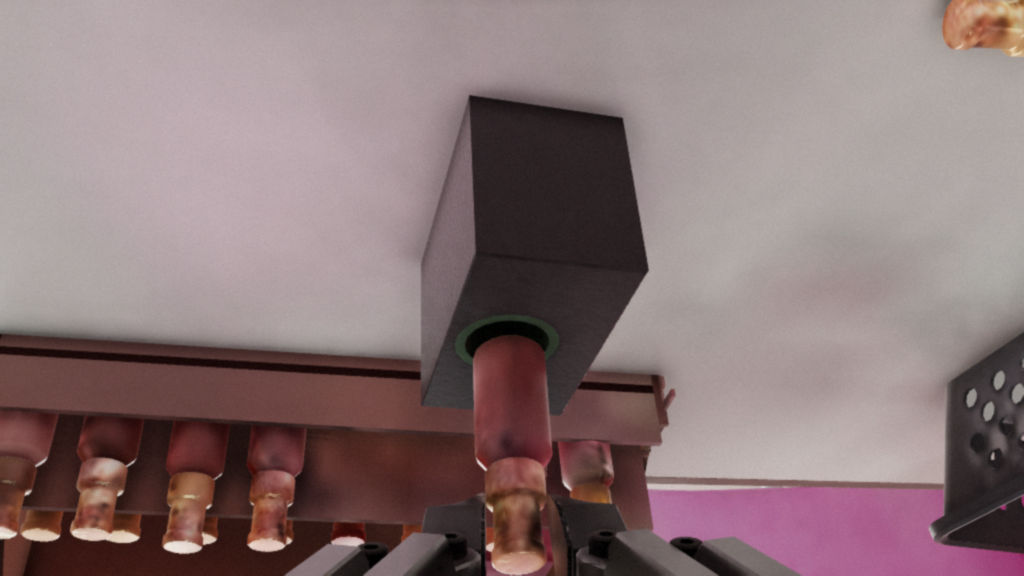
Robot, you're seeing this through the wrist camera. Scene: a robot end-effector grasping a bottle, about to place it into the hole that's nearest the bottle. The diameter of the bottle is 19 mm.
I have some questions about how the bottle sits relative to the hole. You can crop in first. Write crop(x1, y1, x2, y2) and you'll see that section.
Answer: crop(300, 196, 680, 576)
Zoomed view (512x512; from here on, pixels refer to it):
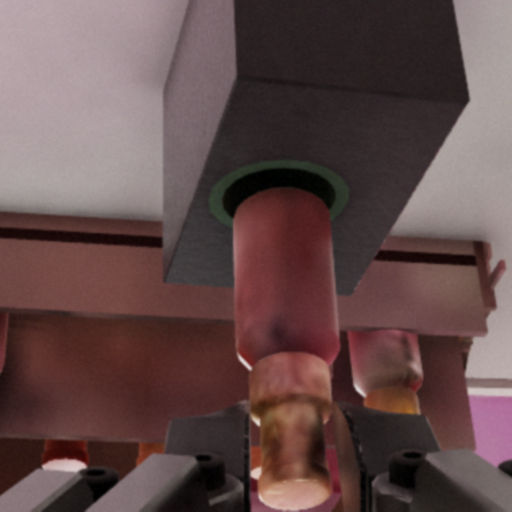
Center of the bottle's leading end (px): (281, 211)
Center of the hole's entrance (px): (278, 199)
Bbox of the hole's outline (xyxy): [222, 167, 335, 228]
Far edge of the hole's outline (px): (280, 228)
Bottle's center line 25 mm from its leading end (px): (287, 323)
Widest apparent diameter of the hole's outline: 113 px
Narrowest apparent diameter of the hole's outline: 60 px
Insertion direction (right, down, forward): [-0.05, -0.81, 0.58]
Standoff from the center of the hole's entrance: 2 mm
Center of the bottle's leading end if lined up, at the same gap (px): (279, 207)
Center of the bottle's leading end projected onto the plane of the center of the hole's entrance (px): (281, 203)

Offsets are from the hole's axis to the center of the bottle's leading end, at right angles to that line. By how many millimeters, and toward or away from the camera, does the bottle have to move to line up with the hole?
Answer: 2 mm toward the camera.

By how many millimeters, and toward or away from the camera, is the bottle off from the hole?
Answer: 2 mm away from the camera.

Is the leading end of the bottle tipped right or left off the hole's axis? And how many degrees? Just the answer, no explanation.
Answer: 0°

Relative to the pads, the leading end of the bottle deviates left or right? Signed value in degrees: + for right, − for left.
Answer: -1

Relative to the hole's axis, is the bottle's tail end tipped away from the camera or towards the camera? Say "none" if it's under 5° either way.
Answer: none

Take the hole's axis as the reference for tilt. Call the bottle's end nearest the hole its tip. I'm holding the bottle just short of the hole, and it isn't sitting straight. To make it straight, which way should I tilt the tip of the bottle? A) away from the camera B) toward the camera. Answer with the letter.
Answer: B
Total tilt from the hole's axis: 3°
